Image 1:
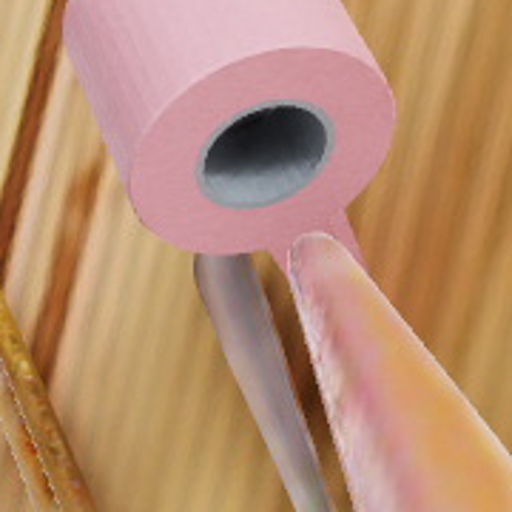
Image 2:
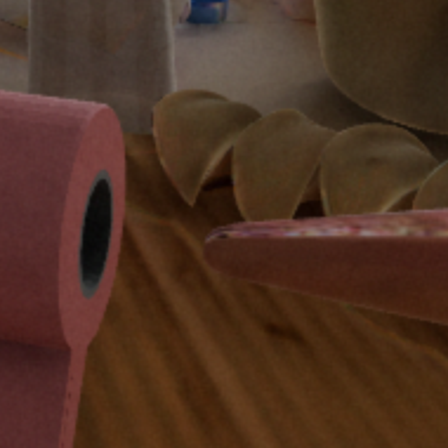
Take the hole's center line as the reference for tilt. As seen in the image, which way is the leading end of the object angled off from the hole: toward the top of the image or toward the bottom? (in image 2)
bottom
